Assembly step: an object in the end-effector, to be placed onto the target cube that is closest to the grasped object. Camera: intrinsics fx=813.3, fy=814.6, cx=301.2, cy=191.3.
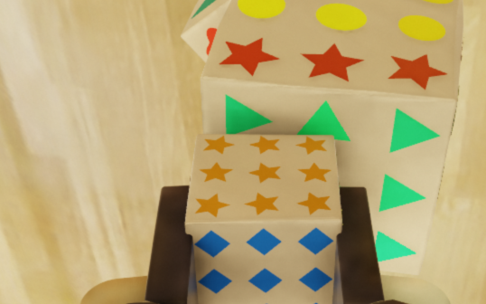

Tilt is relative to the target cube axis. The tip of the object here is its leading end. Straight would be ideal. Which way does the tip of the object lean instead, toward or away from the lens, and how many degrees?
Away from the lens, 7°
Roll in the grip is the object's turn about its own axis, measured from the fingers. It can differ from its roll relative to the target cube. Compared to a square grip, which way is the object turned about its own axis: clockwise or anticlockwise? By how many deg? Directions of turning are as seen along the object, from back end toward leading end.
0 degrees
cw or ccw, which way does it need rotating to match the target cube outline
cw
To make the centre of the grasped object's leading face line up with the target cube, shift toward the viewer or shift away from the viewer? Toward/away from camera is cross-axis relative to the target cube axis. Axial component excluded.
away
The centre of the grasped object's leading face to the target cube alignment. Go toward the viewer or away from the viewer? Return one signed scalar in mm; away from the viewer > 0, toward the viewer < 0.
2.2
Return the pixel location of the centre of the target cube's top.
[318, 186]
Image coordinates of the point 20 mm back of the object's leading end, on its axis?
[265, 246]
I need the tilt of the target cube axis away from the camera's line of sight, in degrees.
43
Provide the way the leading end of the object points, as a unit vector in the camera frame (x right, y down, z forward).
[-0.03, -0.61, 0.79]
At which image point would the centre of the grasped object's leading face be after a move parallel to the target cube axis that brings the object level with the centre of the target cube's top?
[270, 168]
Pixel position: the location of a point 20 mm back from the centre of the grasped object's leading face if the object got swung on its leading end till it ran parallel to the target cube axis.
[249, 252]
